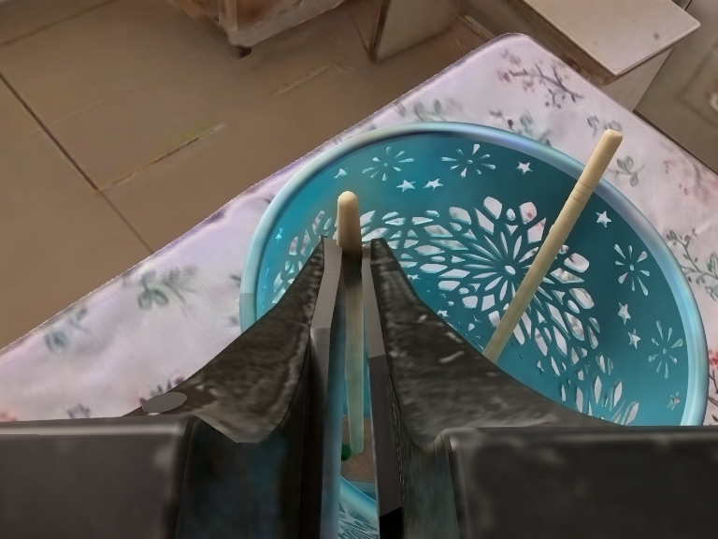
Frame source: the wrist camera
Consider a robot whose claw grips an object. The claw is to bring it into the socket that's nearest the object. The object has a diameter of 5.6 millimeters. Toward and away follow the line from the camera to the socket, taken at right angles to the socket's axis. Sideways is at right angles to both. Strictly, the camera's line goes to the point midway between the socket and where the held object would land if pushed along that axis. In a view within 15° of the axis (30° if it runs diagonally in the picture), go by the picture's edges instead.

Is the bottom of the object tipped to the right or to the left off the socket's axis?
Right
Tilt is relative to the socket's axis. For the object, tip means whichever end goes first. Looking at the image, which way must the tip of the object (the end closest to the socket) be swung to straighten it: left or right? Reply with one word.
left
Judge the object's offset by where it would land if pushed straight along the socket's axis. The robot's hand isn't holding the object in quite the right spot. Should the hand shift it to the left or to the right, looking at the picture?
It should shift it to the left.
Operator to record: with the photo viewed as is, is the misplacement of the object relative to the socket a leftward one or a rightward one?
Rightward
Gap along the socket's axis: 5.7 mm
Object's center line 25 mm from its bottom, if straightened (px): [364, 430]
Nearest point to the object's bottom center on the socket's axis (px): [344, 448]
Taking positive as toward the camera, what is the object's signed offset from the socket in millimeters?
-2.7 mm
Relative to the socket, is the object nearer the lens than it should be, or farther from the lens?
Farther
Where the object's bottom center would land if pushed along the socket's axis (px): [355, 451]
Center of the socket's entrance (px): [343, 452]
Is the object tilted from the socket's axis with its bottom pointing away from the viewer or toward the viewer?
Away
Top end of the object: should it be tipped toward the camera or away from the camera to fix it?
away
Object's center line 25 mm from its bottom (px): [356, 432]
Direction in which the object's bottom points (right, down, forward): [0.01, 0.47, 0.88]
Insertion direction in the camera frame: [-0.13, 0.50, 0.86]
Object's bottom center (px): [357, 447]
